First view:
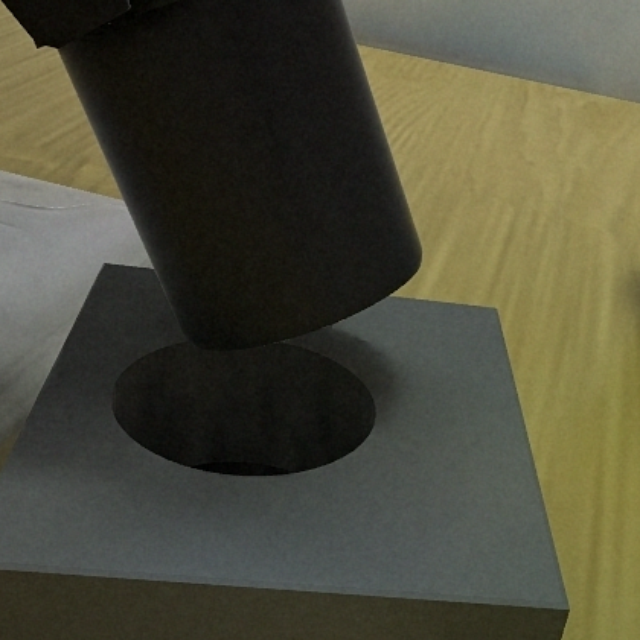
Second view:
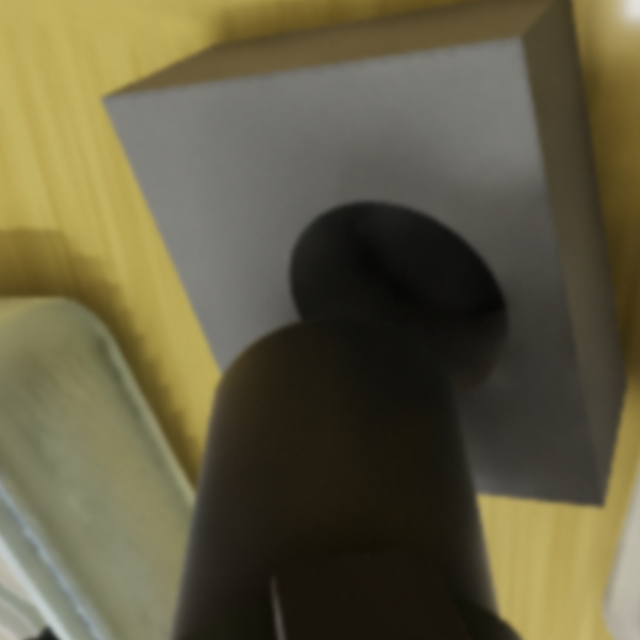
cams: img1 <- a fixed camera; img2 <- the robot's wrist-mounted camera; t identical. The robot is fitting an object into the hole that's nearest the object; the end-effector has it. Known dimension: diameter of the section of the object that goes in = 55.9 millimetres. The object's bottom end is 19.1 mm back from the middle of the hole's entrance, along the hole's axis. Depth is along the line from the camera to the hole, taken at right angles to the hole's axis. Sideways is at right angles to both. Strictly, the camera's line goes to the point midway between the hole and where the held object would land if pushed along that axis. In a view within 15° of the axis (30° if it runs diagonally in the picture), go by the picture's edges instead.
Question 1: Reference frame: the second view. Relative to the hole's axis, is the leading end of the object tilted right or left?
Left

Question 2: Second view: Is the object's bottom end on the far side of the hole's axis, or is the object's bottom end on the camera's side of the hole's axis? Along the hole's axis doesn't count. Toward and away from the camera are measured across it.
Far side

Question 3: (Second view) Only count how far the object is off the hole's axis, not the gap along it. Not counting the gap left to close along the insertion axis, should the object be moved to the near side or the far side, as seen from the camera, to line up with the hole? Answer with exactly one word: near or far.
near
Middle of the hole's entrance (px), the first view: (247, 399)
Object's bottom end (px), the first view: (306, 298)
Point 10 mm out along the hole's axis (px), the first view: (249, 360)
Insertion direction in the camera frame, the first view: [-0.16, 0.83, 0.54]
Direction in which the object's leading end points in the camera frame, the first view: [0.29, 0.86, 0.43]
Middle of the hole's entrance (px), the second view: (394, 307)
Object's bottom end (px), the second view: (337, 404)
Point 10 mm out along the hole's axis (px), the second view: (377, 331)
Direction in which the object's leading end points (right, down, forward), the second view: [-0.13, -0.53, 0.84]
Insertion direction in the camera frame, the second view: [0.32, -0.47, 0.82]
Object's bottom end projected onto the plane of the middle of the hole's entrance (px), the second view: (370, 354)
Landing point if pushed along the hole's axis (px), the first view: (299, 371)
